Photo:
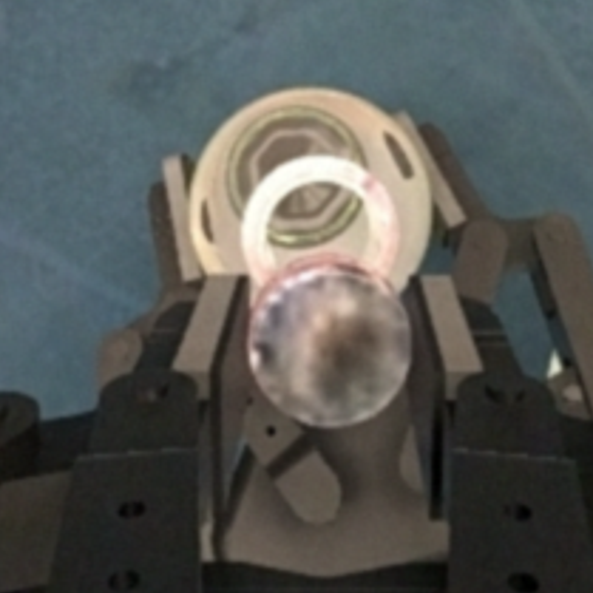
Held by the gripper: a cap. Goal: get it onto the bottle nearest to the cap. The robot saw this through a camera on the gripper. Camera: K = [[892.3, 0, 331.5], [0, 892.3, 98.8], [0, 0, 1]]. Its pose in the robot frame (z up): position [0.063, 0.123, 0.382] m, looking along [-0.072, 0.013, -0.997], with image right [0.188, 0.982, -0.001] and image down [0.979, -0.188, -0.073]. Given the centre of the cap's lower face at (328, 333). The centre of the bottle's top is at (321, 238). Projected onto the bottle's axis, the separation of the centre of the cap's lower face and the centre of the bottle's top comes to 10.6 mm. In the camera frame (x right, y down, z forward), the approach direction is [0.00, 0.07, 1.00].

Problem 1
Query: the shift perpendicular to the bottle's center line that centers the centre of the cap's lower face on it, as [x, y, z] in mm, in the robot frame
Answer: [-15.6, 1.8, 0.0]
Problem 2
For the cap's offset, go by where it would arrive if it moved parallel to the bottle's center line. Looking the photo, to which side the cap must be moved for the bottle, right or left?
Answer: Left
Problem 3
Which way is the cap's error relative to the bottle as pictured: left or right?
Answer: Right
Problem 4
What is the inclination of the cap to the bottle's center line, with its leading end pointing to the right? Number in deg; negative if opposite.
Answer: 0
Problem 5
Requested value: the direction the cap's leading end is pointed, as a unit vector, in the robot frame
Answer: [-0.07, 0.02, -1.00]
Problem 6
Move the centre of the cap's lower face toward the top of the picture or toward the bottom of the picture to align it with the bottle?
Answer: up
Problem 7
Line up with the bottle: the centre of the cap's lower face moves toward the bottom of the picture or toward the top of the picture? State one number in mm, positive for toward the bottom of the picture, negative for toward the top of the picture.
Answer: -15.7
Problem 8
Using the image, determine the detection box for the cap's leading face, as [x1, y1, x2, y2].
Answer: [247, 252, 408, 413]
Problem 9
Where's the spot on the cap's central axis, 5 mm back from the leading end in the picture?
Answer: (327, 340)
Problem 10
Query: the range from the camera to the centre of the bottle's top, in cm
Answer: 17.1 cm
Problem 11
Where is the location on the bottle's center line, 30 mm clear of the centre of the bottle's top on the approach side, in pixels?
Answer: (319, 254)
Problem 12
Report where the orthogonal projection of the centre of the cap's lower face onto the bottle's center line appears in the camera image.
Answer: (321, 243)
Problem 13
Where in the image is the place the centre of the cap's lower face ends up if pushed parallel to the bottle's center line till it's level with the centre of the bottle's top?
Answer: (328, 322)
